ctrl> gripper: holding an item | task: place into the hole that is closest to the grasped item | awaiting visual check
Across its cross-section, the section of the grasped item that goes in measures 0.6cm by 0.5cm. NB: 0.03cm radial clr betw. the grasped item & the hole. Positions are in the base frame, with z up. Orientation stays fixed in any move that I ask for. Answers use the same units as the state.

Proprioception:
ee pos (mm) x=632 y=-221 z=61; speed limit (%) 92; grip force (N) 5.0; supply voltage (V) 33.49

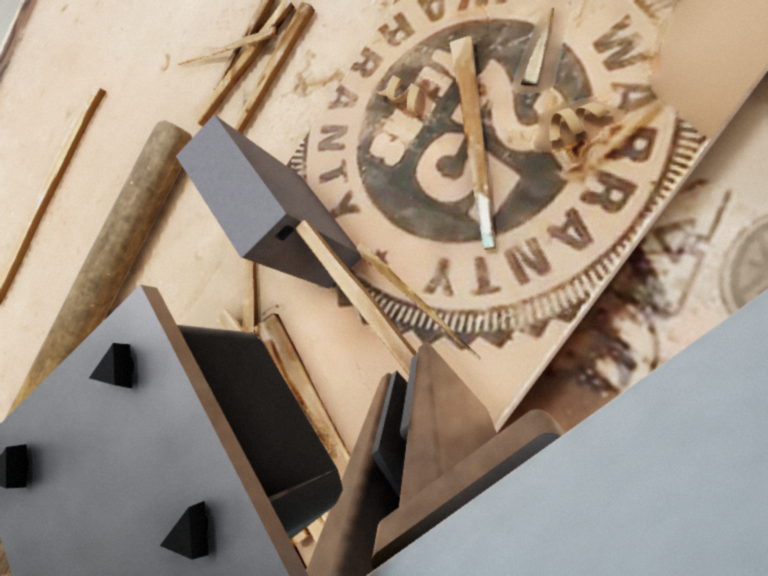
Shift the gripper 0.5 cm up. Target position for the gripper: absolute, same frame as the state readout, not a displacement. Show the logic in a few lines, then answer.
Now at x=632 y=-221 z=61
Move by x=0 y=0 z=5
x: 632 + 0 = 632
y: -221 + 0 = -221
z: 61 + 5 = 66
Answer: x=632 y=-221 z=66
